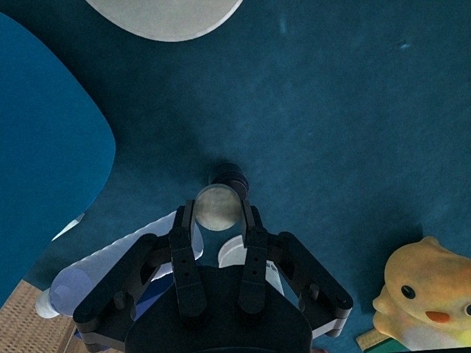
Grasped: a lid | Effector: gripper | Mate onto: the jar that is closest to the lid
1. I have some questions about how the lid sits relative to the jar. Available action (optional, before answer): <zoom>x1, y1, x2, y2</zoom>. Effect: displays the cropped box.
<zoom>140, 140, 260, 260</zoom>
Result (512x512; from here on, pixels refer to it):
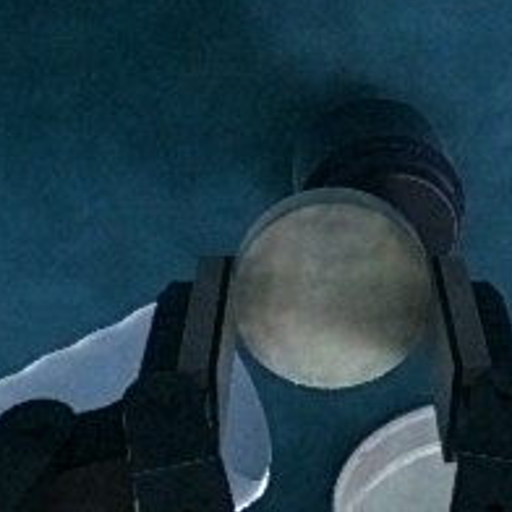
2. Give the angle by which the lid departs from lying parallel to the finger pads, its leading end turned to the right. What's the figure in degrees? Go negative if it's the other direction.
0
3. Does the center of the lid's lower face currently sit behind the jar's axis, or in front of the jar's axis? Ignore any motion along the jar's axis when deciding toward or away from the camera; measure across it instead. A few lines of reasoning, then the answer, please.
Leading end at (331, 278), jar at (389, 236)
Gap along the axis ≈ 18.8 mm
Pushed straight on, it lands at (323, 230)
Its miss has a component of 20.4 px toward the viewer
Scale that way ≈ 3.74 px/mm
Offset = 20.4 / 3.74 = 5.5 mm
Final answer: In front
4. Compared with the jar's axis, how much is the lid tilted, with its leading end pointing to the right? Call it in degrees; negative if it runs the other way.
2
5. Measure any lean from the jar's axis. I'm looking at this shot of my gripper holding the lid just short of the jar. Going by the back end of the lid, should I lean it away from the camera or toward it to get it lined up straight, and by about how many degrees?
Away from the camera, 12°
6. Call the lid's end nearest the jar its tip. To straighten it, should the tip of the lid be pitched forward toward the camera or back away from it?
The tip should be pitched forward toward the camera.
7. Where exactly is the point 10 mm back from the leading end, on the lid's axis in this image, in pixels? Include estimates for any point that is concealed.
(332, 298)
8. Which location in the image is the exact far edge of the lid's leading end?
(351, 363)
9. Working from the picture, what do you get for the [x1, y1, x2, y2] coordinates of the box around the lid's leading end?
[234, 186, 427, 365]
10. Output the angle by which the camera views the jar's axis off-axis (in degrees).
33°
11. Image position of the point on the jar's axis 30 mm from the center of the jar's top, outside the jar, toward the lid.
(411, 315)
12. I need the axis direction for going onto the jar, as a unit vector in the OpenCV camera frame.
[-0.16, -0.46, 0.87]
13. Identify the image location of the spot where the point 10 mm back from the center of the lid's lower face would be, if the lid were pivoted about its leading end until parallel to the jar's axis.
(336, 306)
